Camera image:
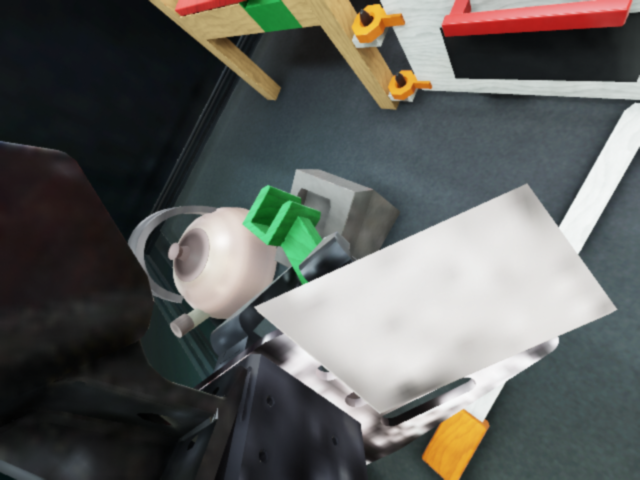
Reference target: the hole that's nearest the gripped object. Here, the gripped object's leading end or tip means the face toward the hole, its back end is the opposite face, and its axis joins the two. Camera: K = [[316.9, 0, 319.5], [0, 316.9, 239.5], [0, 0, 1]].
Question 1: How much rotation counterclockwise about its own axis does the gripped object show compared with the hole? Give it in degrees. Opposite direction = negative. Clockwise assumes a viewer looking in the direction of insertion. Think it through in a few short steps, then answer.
Across its leading end, its midline runs from (290, 239) to (310, 205)
Matched to the hole, that would run from (292, 241) to (308, 203)
So it's rolled about 10° clockwise
Final answer: -10

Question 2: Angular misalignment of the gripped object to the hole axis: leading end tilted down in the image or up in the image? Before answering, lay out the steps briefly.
Leading end at (300, 222)
30 mm back along its center line: (275, 216)
If it were straight, that would be at (273, 229)
The difference has a component of 11.9 px up in the image
At about 1.65 px/mm, that's 11.9 / 1.65 = 7.2 mm
Its back end leans asin(7.2 / 30) = 14° that way, so its leading end points down in the image
Final answer: down

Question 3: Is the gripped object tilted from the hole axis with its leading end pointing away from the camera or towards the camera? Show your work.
Leading end at (300, 222)
30 mm back along its center line: (275, 216)
If it were straight, that would be at (273, 229)
The difference has a component of 4.3 px towards the camera
At about 1.28 px/mm, that's 4.3 / 1.28 = 3.4 mm
Its back end leans asin(3.4 / 30) = 7° that way, so its leading end points away from the camera
Final answer: away

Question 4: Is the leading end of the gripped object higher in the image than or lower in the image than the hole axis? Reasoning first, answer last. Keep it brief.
Leading end at (300, 222), hole at (309, 215)
Gap along the axis ≈ 15.3 mm
Pushed straight in, it lands at (312, 219)
Its miss has a component of 4.6 px down in the image
Scale that way ≈ 1.37 px/mm
Offset = 4.6 / 1.37 = 3.4 mm
Final answer: lower

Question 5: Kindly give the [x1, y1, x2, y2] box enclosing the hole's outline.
[289, 186, 332, 244]

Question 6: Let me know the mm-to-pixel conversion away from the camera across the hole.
1.1

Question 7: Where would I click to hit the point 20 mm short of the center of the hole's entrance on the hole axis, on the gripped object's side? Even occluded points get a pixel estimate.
(294, 219)
